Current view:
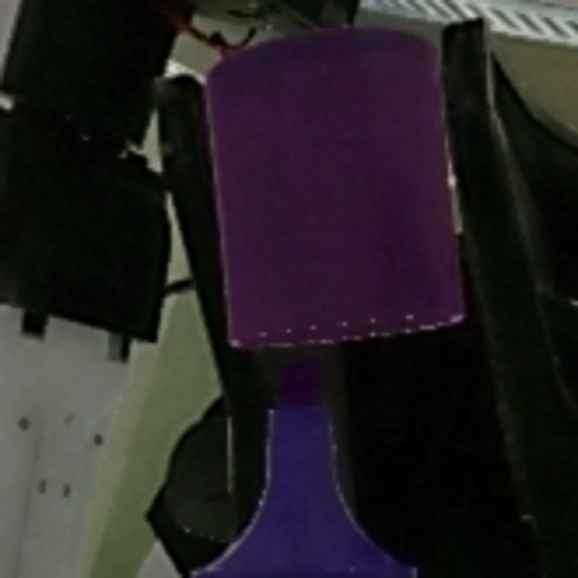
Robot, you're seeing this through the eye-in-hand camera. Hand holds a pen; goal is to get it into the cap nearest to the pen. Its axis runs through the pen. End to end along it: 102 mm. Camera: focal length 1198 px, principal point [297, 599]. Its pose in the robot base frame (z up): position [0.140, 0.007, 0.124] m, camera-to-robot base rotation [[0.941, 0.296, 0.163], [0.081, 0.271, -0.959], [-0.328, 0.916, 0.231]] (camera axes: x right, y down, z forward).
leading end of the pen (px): [299, 355]
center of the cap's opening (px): [346, 331]
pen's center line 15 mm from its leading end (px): [302, 479]
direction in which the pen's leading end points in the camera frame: [-0.02, -1.00, -0.04]
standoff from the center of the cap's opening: 1.3 mm
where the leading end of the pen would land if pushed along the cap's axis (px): [298, 344]

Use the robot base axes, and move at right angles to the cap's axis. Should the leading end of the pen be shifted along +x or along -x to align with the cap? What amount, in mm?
4.0 mm +x

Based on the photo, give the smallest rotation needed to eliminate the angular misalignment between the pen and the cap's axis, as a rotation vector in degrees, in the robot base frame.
[3, 5, -2]

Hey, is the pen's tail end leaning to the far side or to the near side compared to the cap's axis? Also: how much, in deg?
4 degrees to the near side

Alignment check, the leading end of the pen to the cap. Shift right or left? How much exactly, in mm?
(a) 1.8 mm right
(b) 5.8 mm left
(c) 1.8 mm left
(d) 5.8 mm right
d

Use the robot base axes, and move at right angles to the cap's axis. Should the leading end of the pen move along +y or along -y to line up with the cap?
+y

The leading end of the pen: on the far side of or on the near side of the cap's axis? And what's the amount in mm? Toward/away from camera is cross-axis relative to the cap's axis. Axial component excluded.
Can't tell exactly from this view: probably between 3.0 mm to the near side and 12.0 mm to the far side. A closer look or another angle would help.

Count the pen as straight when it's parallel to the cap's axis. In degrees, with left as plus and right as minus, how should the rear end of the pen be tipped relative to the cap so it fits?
-5°

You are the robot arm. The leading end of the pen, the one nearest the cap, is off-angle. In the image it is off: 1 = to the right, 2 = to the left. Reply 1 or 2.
1

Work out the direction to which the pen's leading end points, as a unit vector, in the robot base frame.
[-0.32, -0.24, -0.92]
